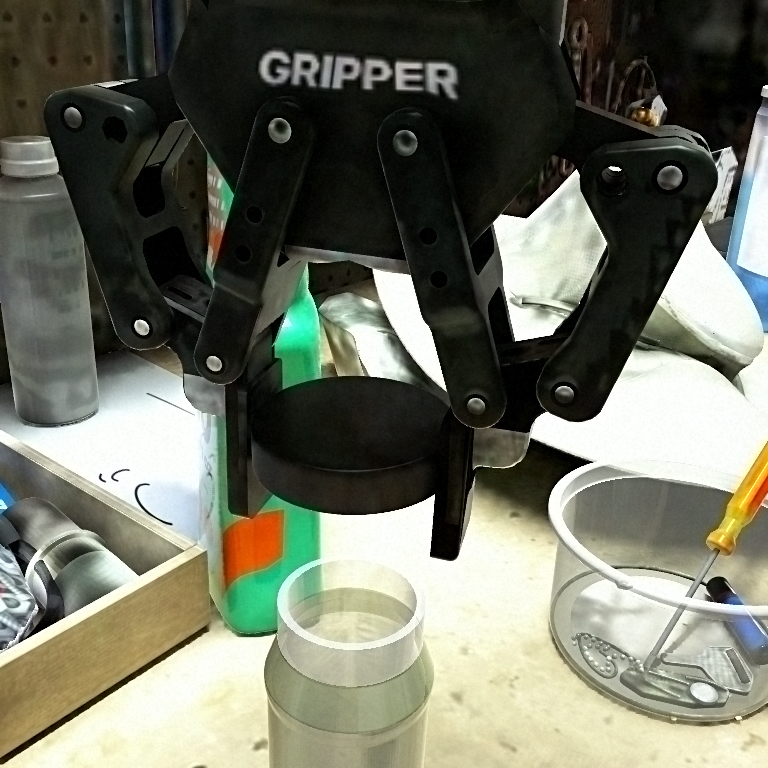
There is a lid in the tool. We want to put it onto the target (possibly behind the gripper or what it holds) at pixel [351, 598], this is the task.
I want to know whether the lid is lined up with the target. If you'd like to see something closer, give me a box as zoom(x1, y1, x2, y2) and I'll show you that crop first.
zoom(100, 270, 500, 670)
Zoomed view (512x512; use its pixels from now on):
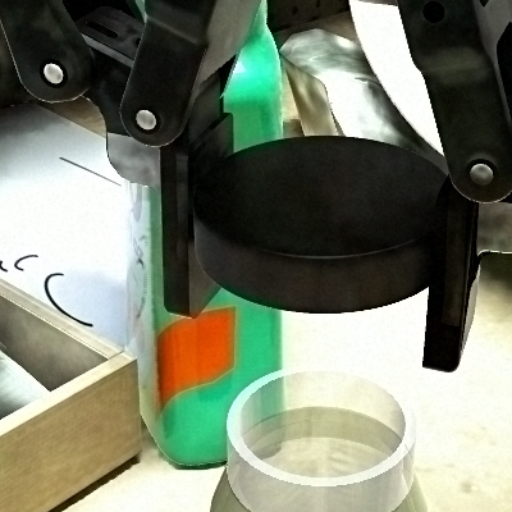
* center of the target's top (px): [322, 420]
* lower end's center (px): [325, 241]
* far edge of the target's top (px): [324, 363]
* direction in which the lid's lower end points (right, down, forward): [-0.02, 0.90, 0.43]
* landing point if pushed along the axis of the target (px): [319, 428]
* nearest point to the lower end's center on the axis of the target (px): [328, 234]

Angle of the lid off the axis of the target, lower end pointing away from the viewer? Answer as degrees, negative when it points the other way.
1

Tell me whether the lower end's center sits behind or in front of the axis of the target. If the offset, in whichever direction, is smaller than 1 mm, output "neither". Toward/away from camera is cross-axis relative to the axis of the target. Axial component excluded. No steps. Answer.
in front

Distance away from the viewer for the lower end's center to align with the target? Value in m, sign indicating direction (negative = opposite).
0.0027

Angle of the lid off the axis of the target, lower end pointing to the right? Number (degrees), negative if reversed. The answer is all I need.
1
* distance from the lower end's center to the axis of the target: 0.0027 m
